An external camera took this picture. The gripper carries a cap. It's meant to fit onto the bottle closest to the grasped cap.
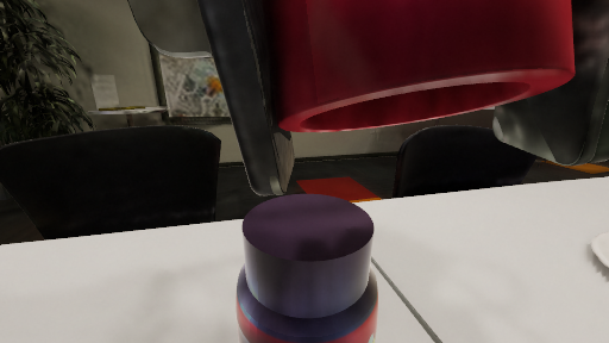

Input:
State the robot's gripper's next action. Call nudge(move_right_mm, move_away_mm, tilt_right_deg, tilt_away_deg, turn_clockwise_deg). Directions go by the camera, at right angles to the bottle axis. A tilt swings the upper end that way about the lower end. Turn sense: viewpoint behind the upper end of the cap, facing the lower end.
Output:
nudge(-21.3, 13.6, 9, -13, 0)
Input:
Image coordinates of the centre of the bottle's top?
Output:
[308, 219]
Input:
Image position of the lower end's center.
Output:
[398, 114]
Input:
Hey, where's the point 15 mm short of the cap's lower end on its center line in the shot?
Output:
[391, 43]
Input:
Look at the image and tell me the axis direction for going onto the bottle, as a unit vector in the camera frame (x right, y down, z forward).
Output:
[-0.01, 0.95, 0.31]
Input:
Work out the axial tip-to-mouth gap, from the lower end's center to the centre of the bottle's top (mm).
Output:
34.7
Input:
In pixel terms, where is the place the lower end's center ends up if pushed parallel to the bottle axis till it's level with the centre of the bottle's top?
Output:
[381, 252]
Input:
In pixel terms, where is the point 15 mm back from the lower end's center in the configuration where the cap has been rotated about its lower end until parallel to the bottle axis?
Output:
[408, 35]
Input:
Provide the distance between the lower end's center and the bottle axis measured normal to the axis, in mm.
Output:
25.3
